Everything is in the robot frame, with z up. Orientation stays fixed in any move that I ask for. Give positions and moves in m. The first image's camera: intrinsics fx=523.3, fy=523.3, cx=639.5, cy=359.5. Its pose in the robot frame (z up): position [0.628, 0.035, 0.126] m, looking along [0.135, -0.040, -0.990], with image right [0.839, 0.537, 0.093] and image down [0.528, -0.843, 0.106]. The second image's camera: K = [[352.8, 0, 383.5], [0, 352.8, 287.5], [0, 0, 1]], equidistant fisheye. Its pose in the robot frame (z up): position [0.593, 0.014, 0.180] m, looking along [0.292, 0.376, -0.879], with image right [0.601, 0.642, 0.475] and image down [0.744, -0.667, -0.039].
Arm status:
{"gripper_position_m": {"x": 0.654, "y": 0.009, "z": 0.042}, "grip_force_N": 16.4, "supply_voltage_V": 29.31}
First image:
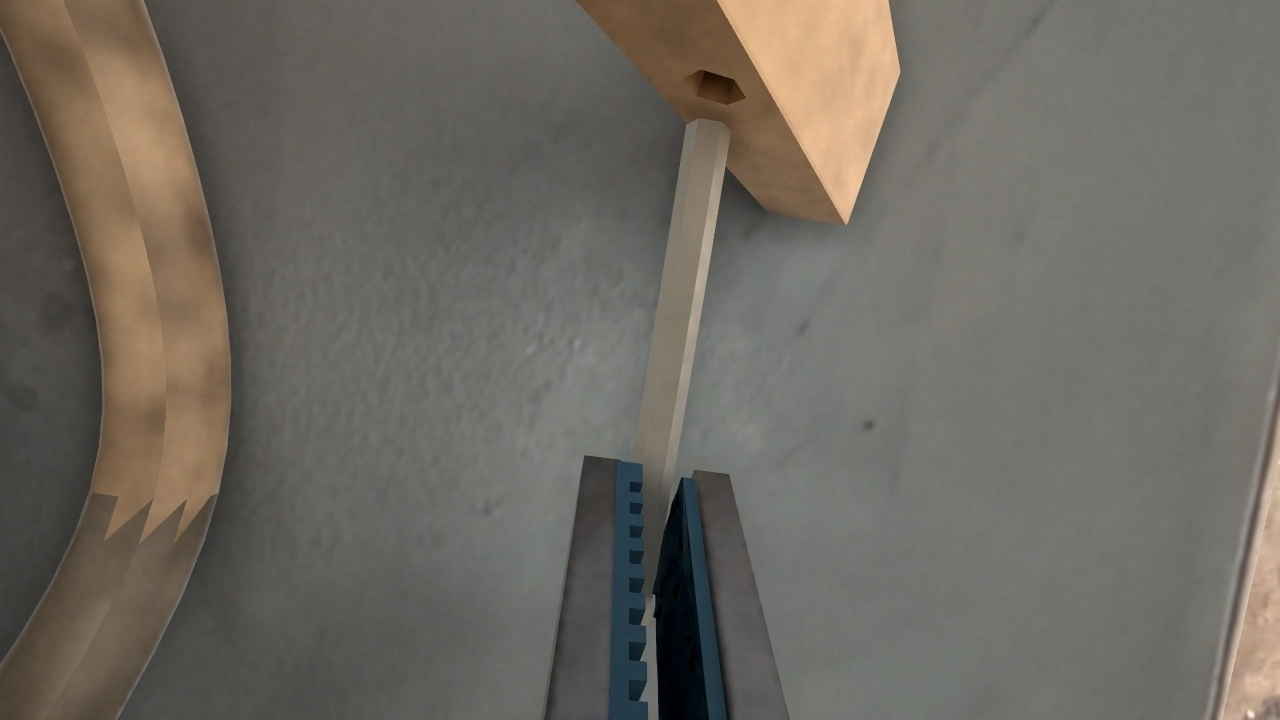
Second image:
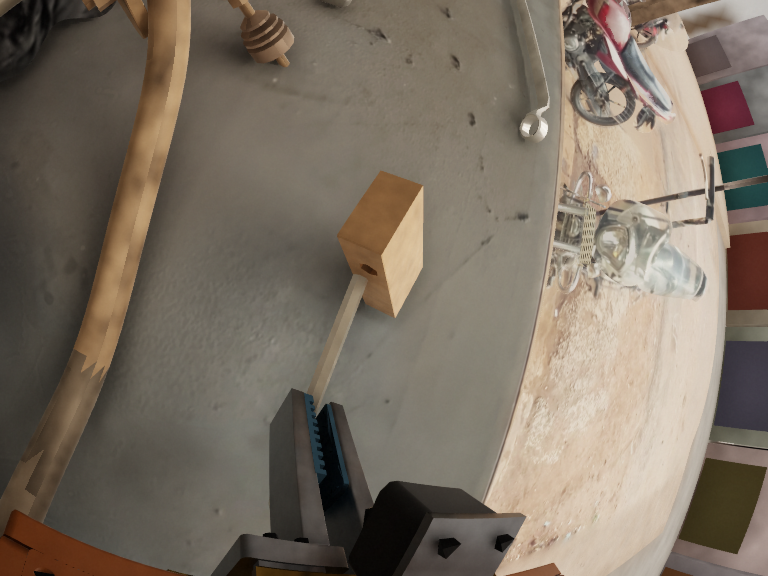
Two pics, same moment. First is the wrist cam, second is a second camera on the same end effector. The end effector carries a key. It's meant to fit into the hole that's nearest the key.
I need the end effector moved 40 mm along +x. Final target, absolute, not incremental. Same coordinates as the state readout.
{"x": 0.694, "y": 0.009, "z": 0.042}
